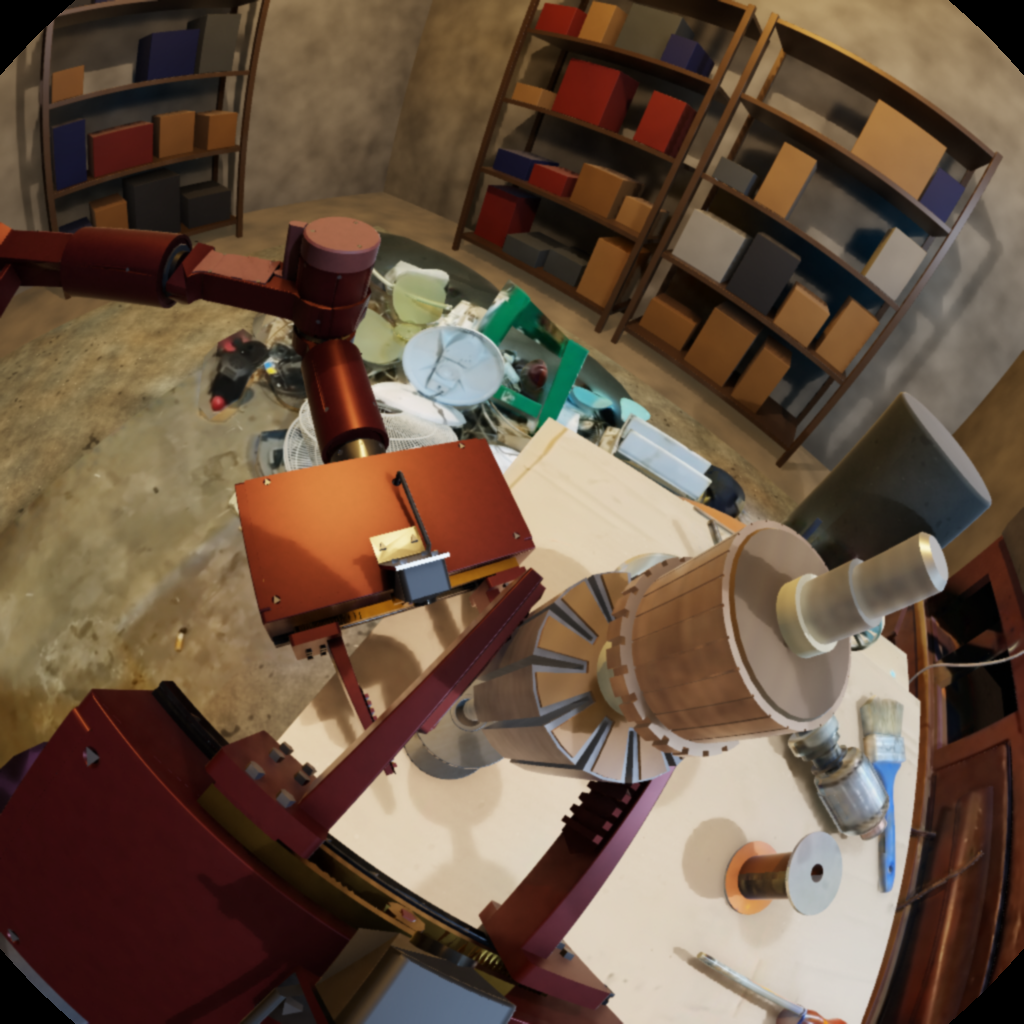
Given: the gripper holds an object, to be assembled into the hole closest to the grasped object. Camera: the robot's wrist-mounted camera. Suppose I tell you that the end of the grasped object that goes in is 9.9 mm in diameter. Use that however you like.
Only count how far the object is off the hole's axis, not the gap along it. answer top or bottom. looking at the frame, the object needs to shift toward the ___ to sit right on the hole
top
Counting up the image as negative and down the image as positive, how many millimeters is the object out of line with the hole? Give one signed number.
+4 mm
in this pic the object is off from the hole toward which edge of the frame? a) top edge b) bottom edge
b
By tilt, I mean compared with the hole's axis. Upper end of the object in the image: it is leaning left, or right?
right
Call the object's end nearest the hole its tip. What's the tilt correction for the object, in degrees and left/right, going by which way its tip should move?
4.0° right
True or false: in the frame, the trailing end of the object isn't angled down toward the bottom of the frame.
False
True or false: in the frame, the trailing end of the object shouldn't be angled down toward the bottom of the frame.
True
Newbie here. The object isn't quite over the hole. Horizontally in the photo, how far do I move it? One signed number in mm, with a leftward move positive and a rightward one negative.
-3 mm
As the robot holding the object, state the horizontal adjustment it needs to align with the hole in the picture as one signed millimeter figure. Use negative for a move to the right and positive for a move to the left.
-3 mm
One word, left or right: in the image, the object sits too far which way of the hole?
left
